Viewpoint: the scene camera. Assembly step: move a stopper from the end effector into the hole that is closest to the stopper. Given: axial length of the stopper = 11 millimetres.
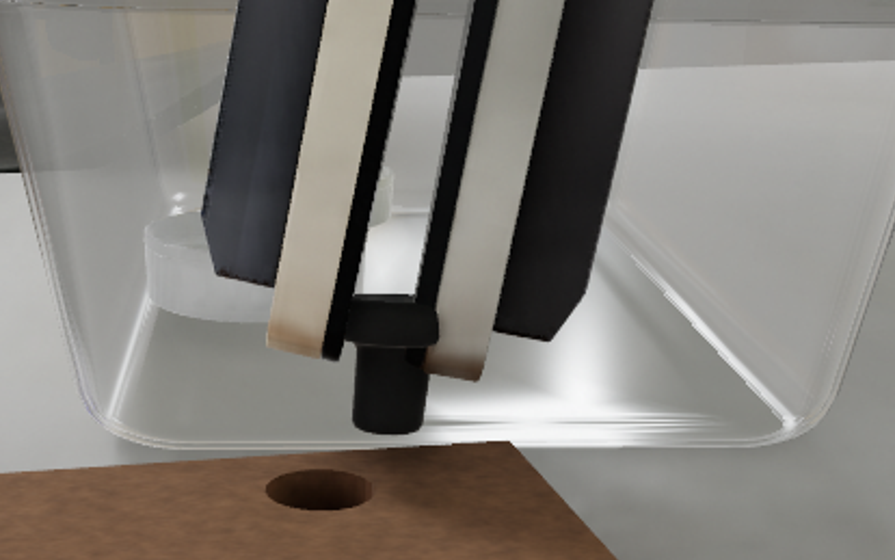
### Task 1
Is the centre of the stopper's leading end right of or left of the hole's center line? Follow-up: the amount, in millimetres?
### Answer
Right, 5.3 mm
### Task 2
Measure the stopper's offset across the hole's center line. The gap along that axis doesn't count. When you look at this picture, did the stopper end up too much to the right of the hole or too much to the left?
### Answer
right
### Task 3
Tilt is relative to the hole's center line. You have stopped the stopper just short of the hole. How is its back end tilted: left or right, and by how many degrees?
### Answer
Right, 4°
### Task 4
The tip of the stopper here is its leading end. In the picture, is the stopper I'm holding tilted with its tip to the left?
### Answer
Yes
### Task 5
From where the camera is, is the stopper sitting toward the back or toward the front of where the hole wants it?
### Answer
back
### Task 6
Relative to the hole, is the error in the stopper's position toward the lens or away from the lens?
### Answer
Away from the lens
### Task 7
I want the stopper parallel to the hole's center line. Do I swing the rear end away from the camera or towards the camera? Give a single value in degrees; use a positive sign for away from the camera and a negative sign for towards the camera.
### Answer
-8
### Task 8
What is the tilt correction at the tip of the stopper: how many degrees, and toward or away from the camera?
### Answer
8° away from the camera
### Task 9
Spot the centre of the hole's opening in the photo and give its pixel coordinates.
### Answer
(321, 489)
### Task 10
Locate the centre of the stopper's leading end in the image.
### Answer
(386, 431)
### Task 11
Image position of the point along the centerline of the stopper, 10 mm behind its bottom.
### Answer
(397, 312)
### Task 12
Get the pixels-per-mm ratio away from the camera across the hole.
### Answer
4.6
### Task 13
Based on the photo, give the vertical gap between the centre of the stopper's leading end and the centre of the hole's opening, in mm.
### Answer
2.6 mm
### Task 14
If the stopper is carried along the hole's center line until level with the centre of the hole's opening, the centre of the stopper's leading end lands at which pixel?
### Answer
(386, 460)
